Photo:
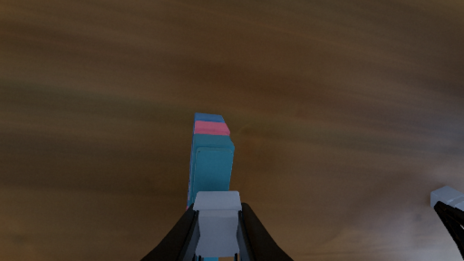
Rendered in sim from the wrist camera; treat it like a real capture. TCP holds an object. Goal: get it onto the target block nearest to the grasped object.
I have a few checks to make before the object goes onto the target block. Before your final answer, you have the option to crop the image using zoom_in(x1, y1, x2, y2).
zoom_in(120, 111, 270, 261)
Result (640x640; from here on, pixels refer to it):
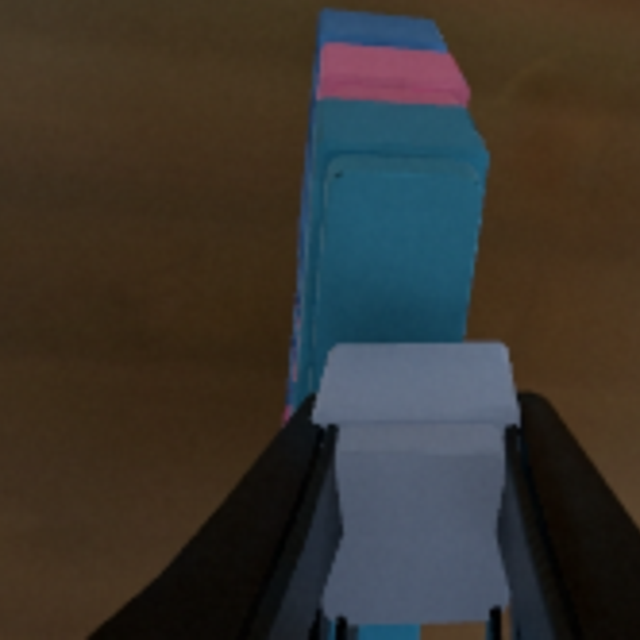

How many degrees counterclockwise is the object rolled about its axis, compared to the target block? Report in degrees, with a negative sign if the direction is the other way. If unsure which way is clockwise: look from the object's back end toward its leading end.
6

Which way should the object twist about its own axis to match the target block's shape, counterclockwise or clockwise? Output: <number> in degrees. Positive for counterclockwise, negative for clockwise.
-6

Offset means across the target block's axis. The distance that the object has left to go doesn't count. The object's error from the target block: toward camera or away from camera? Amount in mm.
Away from camera, 10.8 mm.

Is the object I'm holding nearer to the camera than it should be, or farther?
It's farther than it should be.

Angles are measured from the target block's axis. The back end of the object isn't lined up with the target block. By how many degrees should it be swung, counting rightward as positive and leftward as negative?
+6°

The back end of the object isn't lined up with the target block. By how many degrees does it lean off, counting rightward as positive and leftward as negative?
-6°

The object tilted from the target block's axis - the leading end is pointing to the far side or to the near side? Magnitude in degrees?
far side, 11°

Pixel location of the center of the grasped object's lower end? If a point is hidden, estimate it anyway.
(418, 425)

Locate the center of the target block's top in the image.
(392, 322)

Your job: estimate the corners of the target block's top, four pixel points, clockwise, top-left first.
(327, 169), (487, 177), (448, 456), (303, 458)

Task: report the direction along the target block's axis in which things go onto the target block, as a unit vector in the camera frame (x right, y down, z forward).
[-0.17, -0.31, 0.93]

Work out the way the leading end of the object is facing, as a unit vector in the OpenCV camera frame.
[-0.05, -0.13, 0.99]

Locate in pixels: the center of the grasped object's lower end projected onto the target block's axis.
(396, 348)

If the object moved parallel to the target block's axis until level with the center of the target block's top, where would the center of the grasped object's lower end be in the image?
(414, 397)
